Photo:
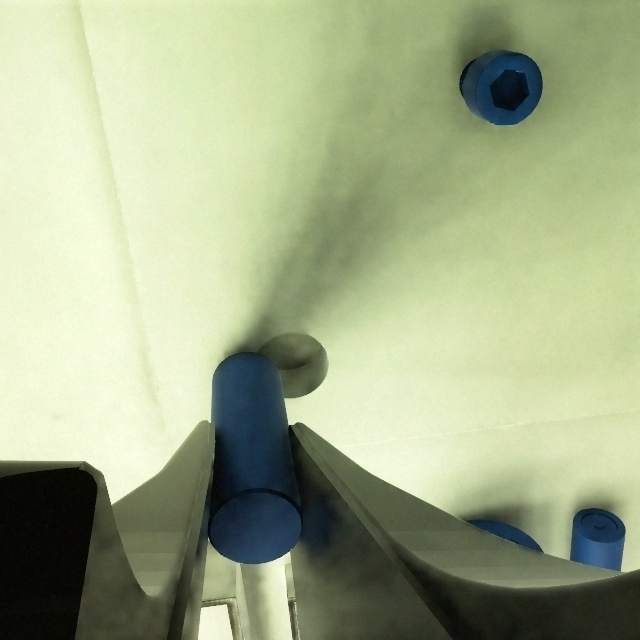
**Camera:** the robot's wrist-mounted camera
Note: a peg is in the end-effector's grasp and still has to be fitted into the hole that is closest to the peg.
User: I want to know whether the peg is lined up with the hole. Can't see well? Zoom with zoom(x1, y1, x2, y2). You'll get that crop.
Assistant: zoom(110, 280, 400, 570)
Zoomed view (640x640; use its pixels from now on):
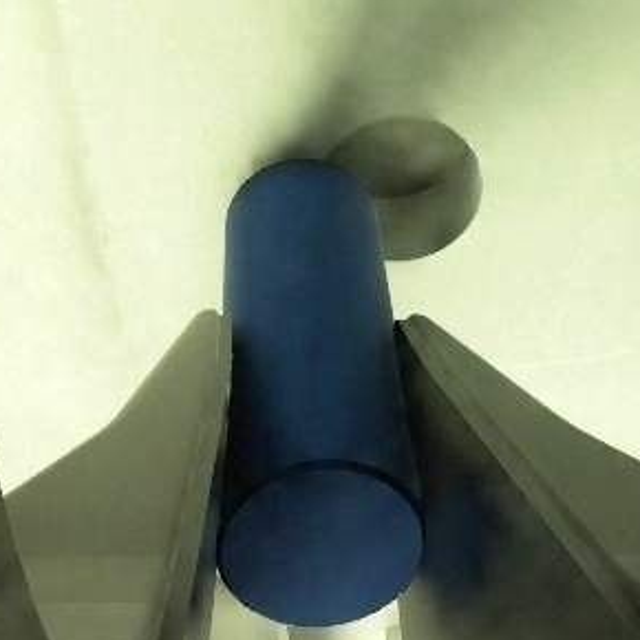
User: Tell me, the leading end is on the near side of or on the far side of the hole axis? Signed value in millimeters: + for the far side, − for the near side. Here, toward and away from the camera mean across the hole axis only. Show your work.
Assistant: Leading end at (301, 224), hole at (400, 189)
Gap along the axis ≈ 1.7 mm
Pushed straight in, it lands at (301, 215)
Its miss has a component of 16.6 px to the far side
Scale that way ≈ 8.35 px/mm
Offset = 16.6 / 8.35 = 2.0 mm
=> 2.0
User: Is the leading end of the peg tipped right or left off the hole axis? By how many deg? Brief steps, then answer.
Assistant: Leading end at (301, 224)
30 mm back along its center line: (312, 395)
If it were straight, that would be at (306, 401)
The difference has a component of 7.4 px right
At about 11.83 px/mm, that's 7.4 / 11.83 = 0.6 mm
Its rear end leans asin(0.6 / 30) = 1° that way, so its leading end points left
=> left, 1 degree
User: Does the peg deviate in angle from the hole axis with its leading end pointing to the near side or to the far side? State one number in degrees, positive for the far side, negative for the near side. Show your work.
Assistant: Leading end at (301, 224)
30 mm back along its center line: (312, 395)
If it were straight, that would be at (306, 401)
The difference has a component of 5.4 px to the near side
At about 9.6 px/mm, that's 5.4 / 9.6 = 0.6 mm
Its rear end leans asin(0.6 / 30) = 1° that way, so its leading end points to the far side
=> 1
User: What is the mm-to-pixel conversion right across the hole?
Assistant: 9.6
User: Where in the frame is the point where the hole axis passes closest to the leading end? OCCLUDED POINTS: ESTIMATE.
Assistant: (401, 198)
